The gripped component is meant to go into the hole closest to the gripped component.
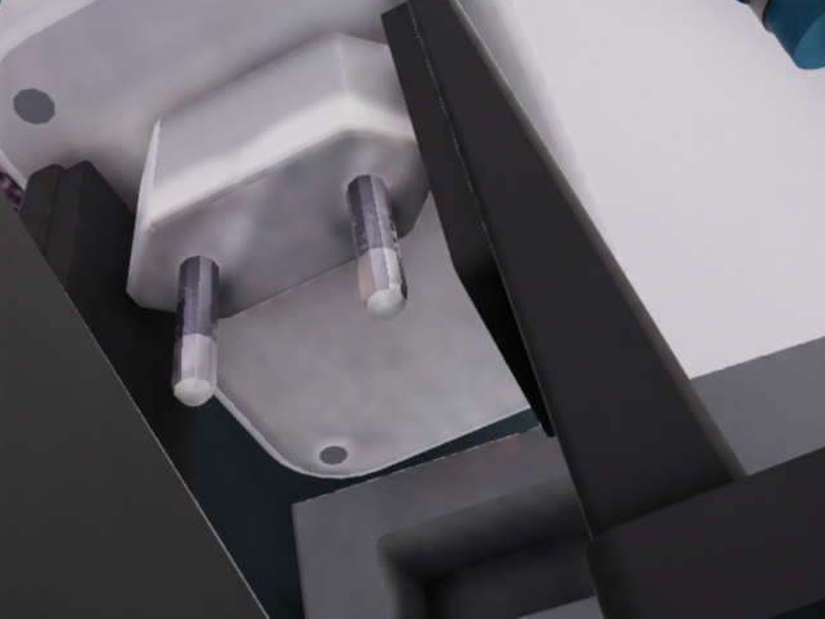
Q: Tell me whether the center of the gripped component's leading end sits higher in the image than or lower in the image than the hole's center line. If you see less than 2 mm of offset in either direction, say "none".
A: Higher
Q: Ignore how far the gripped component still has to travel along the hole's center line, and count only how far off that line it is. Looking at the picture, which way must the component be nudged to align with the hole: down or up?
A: Down
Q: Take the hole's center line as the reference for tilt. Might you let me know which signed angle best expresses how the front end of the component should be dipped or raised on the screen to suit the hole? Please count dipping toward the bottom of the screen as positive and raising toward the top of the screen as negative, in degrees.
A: -12°
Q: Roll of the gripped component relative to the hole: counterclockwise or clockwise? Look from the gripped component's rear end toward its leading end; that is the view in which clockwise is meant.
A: Counterclockwise
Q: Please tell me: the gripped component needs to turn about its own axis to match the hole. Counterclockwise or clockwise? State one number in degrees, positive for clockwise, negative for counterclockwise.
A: 2
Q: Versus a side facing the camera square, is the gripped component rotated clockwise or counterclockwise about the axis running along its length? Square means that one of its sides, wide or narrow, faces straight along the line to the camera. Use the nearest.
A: Clockwise
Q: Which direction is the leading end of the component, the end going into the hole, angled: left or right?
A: right
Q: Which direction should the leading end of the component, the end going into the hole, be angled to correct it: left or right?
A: left
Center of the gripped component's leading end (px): [468, 385]
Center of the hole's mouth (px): [540, 545]
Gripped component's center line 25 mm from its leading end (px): [402, 282]
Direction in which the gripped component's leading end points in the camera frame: [0.42, 0.65, 0.64]
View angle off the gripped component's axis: 45°
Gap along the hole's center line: 33.2 mm
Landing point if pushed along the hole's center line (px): [514, 462]
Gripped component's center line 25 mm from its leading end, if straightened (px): [422, 308]
